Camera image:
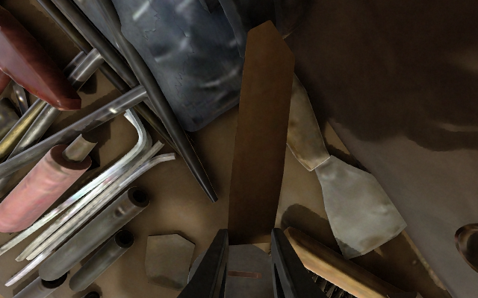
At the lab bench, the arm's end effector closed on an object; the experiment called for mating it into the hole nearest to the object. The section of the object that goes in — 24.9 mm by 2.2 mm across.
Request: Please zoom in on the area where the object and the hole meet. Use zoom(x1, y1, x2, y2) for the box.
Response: zoom(130, 50, 370, 290)
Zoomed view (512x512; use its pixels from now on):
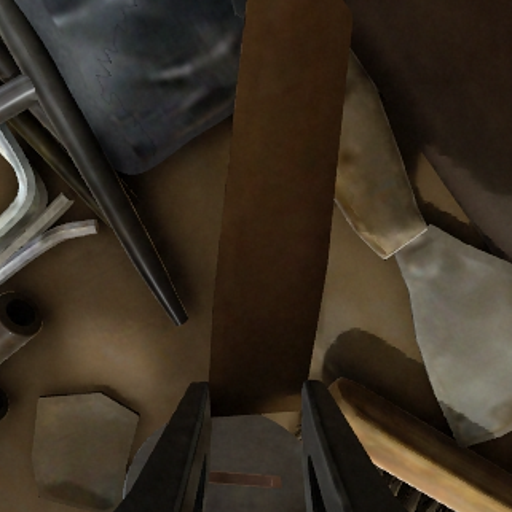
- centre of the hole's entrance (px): [225, 478]
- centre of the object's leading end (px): [254, 413]
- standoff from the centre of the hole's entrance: 24.5 mm
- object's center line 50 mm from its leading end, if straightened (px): [270, 228]

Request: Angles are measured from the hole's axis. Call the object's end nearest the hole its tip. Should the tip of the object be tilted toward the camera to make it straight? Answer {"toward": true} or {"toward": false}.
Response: {"toward": true}

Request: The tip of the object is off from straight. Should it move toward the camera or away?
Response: toward

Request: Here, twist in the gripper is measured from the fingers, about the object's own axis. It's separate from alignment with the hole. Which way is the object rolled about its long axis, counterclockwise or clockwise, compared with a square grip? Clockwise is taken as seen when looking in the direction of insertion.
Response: counterclockwise

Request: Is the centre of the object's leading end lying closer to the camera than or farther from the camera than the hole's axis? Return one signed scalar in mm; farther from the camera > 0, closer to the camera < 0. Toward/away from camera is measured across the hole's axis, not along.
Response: -2.6

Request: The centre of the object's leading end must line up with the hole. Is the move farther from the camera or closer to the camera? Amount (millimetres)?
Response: farther, 2.6 mm

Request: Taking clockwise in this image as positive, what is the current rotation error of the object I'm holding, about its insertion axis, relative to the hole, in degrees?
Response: -6.4°

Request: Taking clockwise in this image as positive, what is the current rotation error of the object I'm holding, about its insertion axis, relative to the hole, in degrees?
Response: -6.4°
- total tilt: 15.1°
